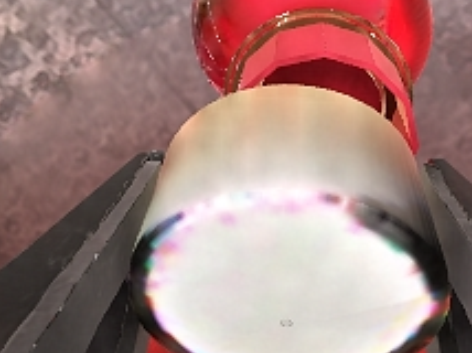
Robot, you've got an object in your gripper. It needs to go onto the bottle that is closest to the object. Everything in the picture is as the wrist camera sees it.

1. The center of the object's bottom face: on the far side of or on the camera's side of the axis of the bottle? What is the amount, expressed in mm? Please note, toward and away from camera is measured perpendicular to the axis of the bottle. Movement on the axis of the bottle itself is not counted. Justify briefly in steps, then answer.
Leading end at (289, 183), bottle at (321, 142)
Gap along the axis ≈ 14.9 mm
Pushed straight on, it lands at (290, 140)
Its miss has a component of 2.4 px towards the camera
Scale that way ≈ 4.31 px/mm
Offset = 2.4 / 4.31 = 0.6 mm
So: camera's side, 0.6 mm
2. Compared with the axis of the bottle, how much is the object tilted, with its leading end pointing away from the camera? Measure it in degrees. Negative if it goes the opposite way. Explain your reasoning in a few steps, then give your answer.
If it were straight, the object would be seen about 35° from end-on
It's seen about 48° from end-on
Its rear end leans 48 - 35 = 13° away from the camera, so its leading end points towards the camera
So: -13
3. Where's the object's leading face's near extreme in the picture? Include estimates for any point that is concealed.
(284, 81)
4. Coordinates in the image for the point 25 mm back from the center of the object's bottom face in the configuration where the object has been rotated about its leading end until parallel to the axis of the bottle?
(285, 295)
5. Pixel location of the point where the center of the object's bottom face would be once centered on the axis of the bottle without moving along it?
(324, 185)
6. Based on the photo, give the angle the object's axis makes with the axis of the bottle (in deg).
13°
